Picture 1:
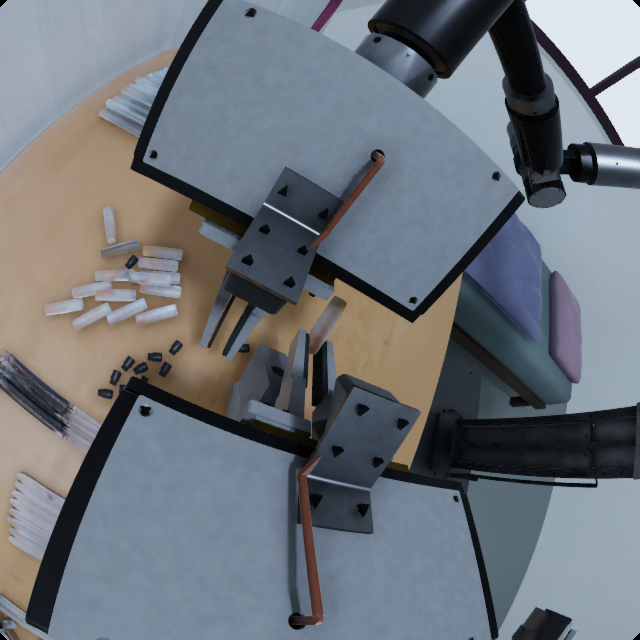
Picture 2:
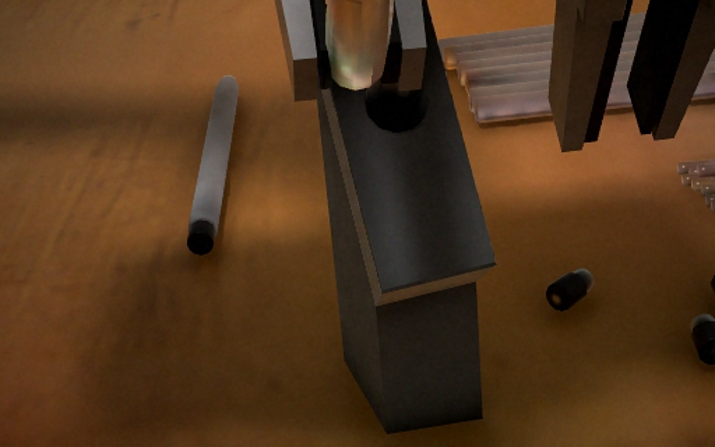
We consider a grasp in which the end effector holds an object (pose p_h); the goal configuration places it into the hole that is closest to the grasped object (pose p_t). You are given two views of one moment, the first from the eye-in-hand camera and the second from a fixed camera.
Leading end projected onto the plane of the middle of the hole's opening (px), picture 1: [291, 378]

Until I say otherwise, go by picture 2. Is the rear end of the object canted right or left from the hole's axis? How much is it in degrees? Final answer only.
0.6° right
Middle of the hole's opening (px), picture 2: [396, 100]
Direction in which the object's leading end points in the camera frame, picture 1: [-0.51, 0.81, 0.29]

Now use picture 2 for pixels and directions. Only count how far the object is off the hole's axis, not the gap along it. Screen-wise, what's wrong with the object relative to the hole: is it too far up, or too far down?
It's too far up on the screen.
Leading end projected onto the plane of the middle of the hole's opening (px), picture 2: [353, 93]
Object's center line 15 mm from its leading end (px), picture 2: [358, 31]
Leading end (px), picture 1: [308, 350]
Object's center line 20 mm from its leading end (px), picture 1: [325, 324]
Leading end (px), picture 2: [355, 64]
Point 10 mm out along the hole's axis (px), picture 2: [399, 88]
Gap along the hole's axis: 22.5 mm
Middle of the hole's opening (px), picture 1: [279, 371]
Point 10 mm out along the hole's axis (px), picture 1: [287, 359]

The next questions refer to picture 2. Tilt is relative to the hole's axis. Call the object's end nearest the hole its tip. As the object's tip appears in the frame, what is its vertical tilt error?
Tip tilted down

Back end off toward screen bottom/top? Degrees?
Toward screen top, 7.2°

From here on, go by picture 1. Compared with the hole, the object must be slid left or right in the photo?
Left

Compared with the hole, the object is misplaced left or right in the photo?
Right

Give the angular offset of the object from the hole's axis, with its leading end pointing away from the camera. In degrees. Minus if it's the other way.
7.2
